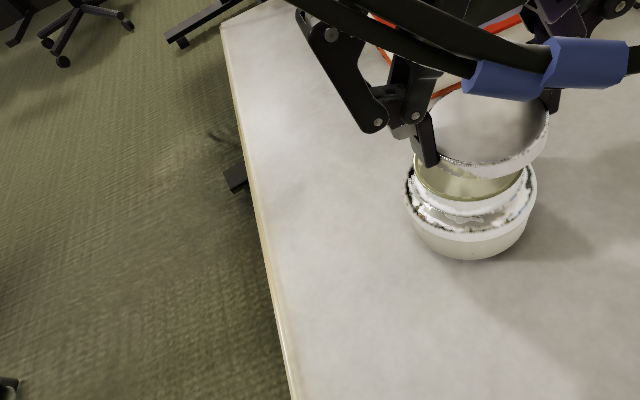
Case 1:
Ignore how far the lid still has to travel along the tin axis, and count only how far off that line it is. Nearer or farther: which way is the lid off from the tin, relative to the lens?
Farther
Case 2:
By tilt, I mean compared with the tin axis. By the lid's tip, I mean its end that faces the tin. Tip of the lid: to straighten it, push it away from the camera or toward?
Away
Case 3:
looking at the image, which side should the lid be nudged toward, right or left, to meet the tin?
left
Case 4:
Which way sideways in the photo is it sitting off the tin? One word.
right
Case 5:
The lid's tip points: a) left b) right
b
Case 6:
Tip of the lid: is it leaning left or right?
Right.
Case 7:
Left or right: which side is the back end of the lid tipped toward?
Left
